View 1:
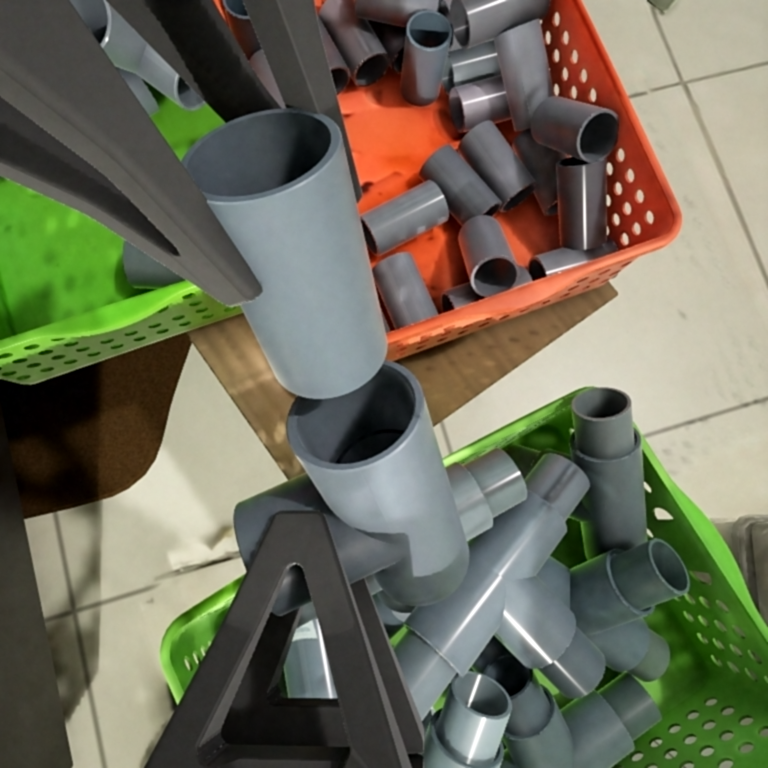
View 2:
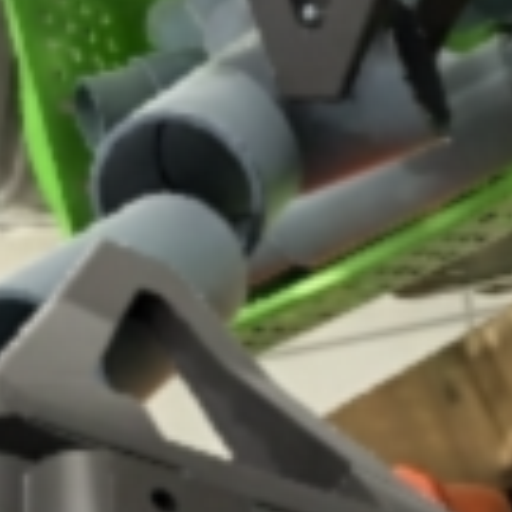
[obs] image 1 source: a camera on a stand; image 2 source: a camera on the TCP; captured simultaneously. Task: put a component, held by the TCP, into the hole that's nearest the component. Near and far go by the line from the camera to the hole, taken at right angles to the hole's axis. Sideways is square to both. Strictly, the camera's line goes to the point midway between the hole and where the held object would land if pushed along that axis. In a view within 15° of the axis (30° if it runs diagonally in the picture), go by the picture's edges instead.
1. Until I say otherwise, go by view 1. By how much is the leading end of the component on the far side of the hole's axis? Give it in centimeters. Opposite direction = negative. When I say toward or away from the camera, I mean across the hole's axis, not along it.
1.1

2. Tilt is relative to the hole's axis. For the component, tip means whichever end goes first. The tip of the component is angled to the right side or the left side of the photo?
It is angled to the left side.

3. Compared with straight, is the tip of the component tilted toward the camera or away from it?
The tip is tilted 6° away from the camera.

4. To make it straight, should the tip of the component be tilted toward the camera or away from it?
The tip should be tilted 6° toward the camera.
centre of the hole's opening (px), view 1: (353, 409)
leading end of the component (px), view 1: (329, 351)
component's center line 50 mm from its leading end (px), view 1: (269, 182)
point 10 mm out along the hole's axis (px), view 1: (342, 385)
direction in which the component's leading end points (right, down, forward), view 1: [0.15, 0.60, 0.79]
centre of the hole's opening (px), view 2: (175, 199)
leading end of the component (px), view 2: (175, 269)
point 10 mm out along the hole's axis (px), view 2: (158, 215)
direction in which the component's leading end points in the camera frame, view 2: [0.44, -0.23, 0.87]
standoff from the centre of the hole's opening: 1.3 cm
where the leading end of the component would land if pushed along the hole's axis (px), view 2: (195, 246)
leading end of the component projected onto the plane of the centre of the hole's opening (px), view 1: (343, 382)

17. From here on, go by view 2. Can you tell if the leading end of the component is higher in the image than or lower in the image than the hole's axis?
lower

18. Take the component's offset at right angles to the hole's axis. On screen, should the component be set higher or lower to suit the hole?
higher
